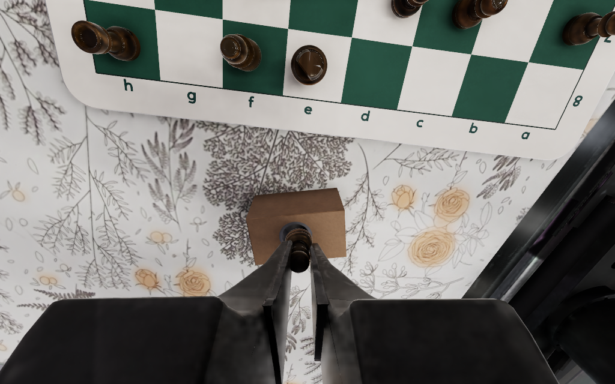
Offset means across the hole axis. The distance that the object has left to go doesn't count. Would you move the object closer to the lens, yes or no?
No
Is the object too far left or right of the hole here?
right
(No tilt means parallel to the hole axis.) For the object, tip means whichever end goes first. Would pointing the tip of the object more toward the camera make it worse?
No
